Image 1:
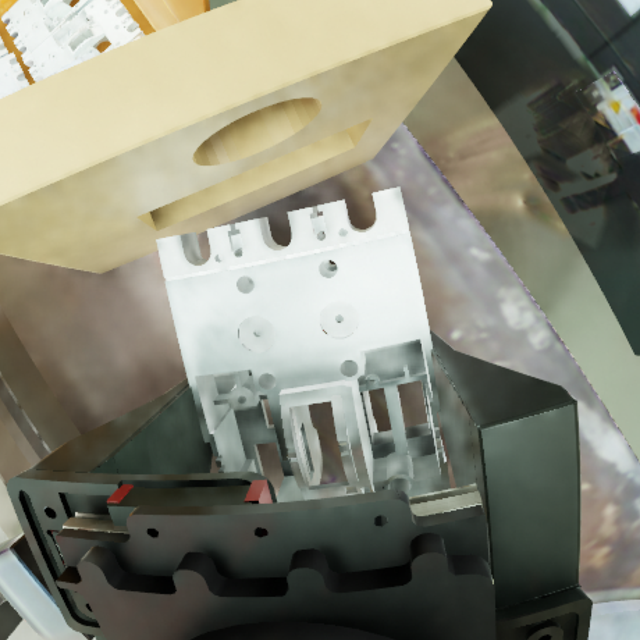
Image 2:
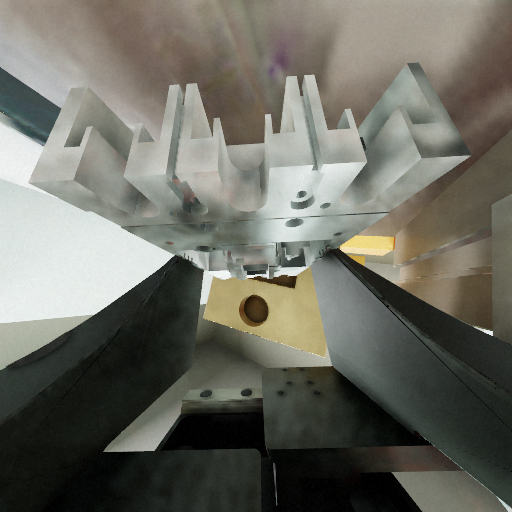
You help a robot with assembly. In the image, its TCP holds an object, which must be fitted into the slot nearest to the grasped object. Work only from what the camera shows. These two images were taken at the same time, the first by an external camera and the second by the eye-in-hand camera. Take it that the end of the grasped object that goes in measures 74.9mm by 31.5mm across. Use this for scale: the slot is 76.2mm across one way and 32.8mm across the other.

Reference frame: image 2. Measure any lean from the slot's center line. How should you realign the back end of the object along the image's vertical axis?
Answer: Tilt it down
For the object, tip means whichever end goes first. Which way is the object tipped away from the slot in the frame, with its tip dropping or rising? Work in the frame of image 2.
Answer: dropping
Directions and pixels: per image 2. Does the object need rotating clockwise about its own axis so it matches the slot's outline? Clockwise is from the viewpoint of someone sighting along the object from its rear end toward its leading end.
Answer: Yes
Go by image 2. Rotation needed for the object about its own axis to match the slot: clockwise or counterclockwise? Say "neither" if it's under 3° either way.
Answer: Clockwise
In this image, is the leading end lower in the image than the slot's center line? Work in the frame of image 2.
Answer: No
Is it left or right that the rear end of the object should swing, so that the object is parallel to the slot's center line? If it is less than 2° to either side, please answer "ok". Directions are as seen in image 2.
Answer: Left
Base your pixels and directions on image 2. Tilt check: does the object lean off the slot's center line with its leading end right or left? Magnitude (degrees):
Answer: 12.6° left
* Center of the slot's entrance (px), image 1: (257, 178)
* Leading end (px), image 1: (281, 213)
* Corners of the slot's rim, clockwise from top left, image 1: (136, 217), (373, 117), (354, 147), (157, 231)
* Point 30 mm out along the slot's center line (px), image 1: (296, 265)
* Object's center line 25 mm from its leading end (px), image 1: (298, 289)
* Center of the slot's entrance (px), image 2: (262, 266)
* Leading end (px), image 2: (257, 262)
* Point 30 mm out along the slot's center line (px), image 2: (255, 263)
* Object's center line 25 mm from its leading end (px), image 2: (256, 255)
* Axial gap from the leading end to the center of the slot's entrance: 13.1 mm
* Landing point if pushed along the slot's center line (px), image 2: (260, 264)
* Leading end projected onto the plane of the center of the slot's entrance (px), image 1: (265, 177)
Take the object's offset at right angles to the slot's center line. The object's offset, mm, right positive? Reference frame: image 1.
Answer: 2.4 mm
